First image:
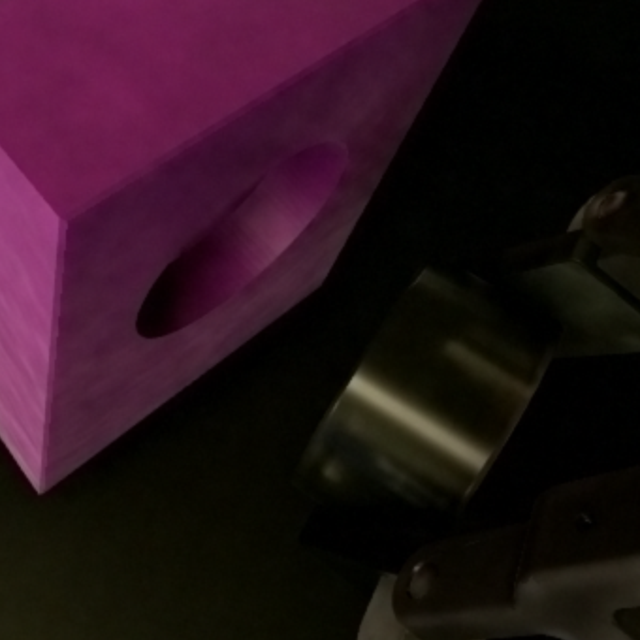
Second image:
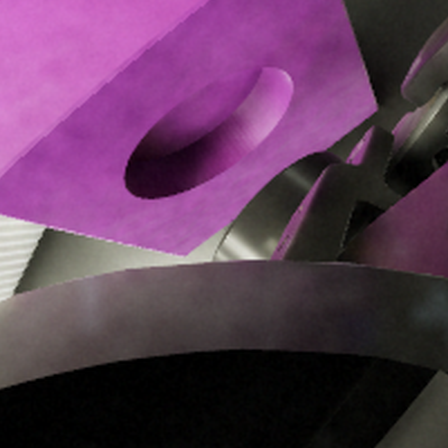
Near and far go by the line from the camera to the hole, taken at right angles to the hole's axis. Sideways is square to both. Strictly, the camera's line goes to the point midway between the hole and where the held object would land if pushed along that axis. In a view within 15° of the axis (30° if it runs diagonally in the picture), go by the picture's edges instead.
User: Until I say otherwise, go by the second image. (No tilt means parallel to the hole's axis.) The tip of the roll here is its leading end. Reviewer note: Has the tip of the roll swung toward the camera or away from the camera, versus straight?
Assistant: The tip has swung 7° away from the camera.
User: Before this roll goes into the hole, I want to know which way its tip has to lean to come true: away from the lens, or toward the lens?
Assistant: Toward the lens
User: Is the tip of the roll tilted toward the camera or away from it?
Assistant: away
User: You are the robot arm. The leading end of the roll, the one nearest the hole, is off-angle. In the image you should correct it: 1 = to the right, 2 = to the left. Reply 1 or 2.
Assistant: 1
